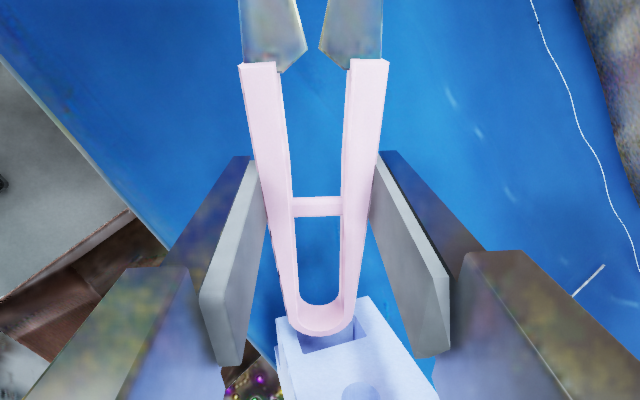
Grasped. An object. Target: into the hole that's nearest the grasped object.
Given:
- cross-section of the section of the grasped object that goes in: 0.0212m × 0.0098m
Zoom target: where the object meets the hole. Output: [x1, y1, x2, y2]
[170, 40, 530, 400]
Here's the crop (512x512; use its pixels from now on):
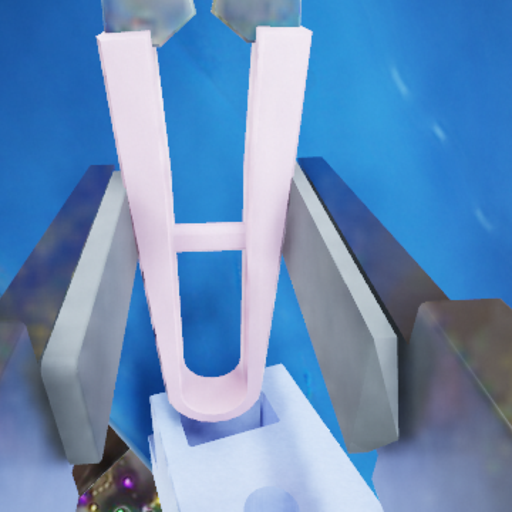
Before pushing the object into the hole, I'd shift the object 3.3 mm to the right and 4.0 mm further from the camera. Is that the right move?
No. Tilt the object's rear end 8 deg further from the camera, pivoting on its leading end. Turn it 16 deg anticlockwise, as seen from its rear end. Then make that move, and push it straight in.
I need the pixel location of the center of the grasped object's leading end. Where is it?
(213, 404)
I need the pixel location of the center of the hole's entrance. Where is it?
(228, 416)
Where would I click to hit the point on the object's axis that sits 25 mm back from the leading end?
(211, 318)
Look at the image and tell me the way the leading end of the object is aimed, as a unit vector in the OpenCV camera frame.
[0.02, 0.87, 0.50]
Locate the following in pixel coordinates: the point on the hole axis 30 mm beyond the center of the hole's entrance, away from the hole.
(226, 309)
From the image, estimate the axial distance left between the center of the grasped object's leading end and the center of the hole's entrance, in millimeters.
7.9
